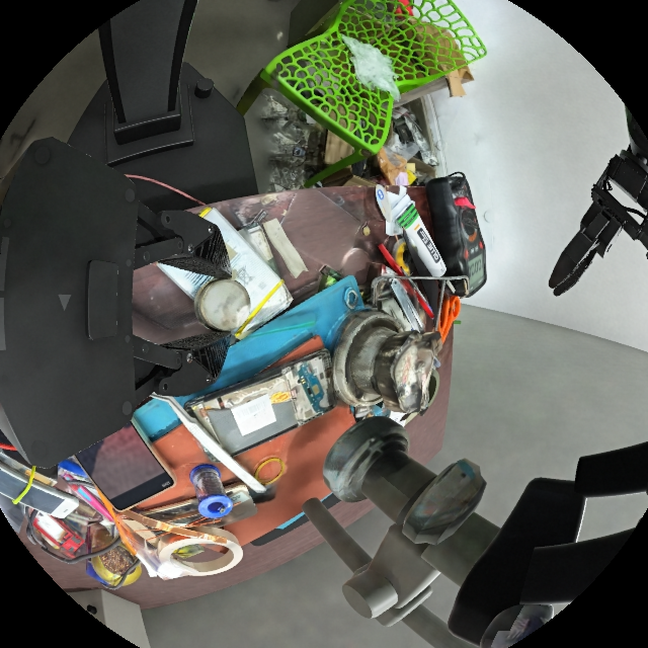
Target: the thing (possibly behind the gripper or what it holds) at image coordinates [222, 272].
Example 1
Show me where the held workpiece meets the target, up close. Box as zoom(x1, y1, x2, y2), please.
zoom(70, 130, 370, 430)
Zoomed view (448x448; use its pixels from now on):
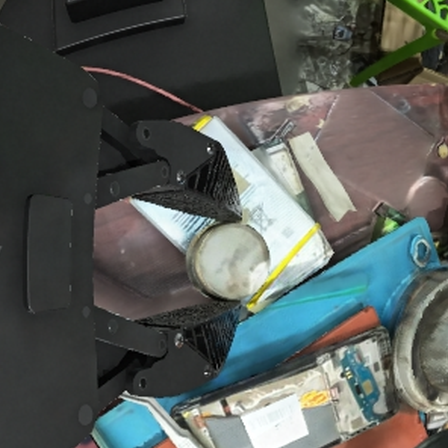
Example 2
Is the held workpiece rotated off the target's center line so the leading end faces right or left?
left
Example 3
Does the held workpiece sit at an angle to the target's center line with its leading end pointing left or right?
left
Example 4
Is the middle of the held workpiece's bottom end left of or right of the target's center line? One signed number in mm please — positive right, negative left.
-6
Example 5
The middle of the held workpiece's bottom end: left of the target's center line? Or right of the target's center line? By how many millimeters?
6 mm left
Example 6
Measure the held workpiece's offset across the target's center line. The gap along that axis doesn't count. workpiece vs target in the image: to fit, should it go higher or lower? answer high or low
high
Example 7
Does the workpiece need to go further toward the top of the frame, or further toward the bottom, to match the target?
Further toward the top
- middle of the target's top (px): (228, 213)
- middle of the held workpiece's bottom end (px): (223, 261)
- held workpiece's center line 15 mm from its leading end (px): (231, 261)
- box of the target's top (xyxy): [128, 113, 319, 308]
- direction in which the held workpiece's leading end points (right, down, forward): [-0.64, -0.06, 0.77]
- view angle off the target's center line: 10°
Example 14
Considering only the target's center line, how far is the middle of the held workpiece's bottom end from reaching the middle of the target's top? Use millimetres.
Unclear from nearly end-on: roughly 0 to 23 mm. A look from the side would settle it.
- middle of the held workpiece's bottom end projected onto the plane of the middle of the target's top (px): (220, 258)
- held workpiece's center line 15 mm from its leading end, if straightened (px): (228, 265)
